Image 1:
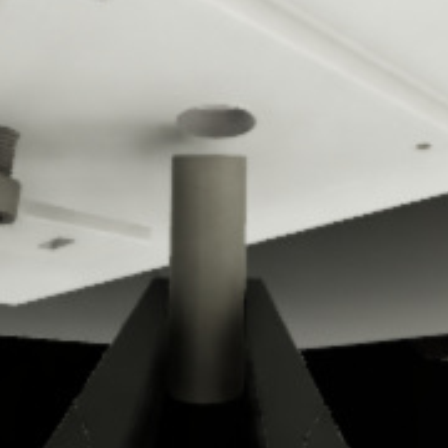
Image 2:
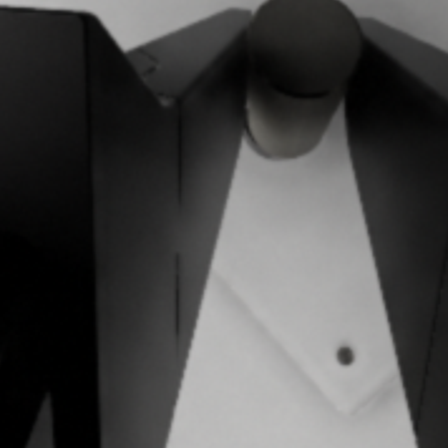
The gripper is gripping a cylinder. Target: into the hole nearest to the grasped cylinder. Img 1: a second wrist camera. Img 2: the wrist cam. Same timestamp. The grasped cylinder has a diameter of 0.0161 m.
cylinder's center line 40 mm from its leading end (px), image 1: [206, 346]
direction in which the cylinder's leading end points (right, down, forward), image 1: [0.01, -1.00, 0.08]
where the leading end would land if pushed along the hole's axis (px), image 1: [209, 126]

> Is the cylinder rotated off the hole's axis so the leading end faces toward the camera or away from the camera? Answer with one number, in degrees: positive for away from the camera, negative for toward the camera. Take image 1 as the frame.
-22

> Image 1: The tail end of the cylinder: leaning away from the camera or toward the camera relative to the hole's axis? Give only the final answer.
away
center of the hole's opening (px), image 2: [280, 120]
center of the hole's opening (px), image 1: [215, 123]
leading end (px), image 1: [209, 155]
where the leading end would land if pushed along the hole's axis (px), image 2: [286, 113]
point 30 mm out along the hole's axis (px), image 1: [214, 261]

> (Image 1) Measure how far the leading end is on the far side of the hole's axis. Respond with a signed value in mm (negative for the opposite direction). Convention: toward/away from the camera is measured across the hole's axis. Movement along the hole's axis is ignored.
+1.6
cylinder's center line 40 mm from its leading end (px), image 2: [300, 60]
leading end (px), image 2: [287, 118]

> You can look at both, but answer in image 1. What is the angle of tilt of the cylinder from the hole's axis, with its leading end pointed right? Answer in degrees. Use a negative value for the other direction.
0

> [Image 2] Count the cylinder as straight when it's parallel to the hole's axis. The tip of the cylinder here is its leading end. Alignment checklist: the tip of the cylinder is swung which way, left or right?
left

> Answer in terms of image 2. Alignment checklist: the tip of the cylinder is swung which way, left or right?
left

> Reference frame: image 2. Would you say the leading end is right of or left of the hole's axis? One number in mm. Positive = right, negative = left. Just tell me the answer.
+1.4

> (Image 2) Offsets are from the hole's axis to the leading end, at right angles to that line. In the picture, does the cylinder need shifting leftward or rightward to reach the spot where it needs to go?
It needs shifting leftward.
